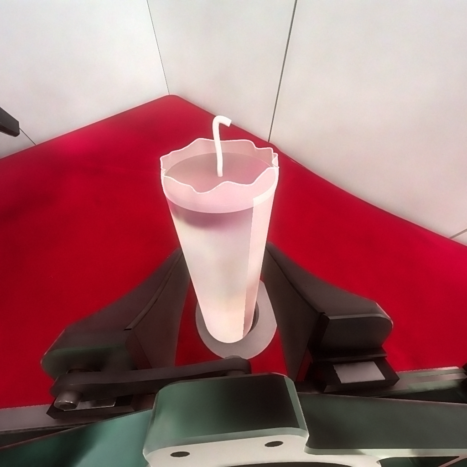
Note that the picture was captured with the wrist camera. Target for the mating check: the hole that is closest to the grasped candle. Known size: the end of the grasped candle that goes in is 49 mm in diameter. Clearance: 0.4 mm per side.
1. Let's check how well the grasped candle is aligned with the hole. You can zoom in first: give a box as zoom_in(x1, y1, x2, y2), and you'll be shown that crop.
zoom_in(130, 170, 390, 430)
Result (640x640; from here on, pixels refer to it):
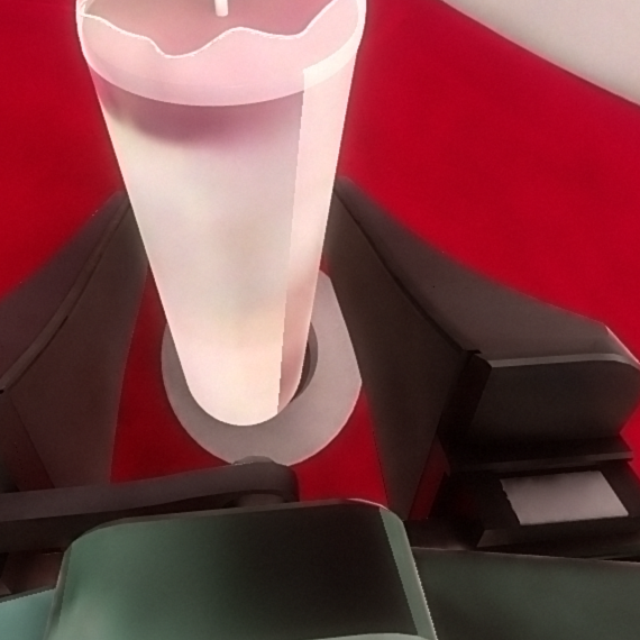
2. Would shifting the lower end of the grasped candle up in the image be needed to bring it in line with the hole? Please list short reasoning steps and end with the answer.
Lower end at (243, 360), hole at (262, 346)
Gap along the axis ≈ 11.5 mm
Pushed straight in, it lands at (243, 364)
Its miss has a component of 18.0 px down in the image
Scale that way ≈ 2.44 px/mm
Offset = 18.0 / 2.44 = 7.4 mm
=> yes
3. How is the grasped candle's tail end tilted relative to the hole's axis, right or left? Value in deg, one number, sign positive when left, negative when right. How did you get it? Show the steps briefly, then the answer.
Lower end at (243, 360)
50 mm back along its center line: (240, 302)
If it were straight, that would be at (243, 340)
The difference has a component of 3.7 px left
At about 3.02 px/mm, that's 3.7 / 3.02 = 1.2 mm
Its tail end leans asin(1.2 / 50) = 1° that way, so its lower end points right
=> 1
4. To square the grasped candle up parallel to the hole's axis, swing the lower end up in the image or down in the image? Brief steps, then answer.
Lower end at (243, 360)
50 mm back along its center line: (240, 302)
If it were straight, that would be at (243, 340)
The difference has a component of 38.9 px up in the image
At about 3.16 px/mm, that's 38.9 / 3.16 = 12.3 mm
Its tail end leans asin(12.3 / 50) = 14° that way, so its lower end points down in the image
=> up
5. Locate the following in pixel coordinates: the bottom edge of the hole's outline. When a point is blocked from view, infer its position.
(263, 410)
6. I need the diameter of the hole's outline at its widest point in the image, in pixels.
120 px
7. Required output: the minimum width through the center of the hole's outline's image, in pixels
110 px
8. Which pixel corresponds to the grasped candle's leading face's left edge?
(184, 361)
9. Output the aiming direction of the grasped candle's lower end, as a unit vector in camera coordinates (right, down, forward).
[0.00, 0.72, 0.70]
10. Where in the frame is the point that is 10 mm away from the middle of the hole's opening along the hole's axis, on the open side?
(263, 342)
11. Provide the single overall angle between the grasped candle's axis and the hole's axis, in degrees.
14°
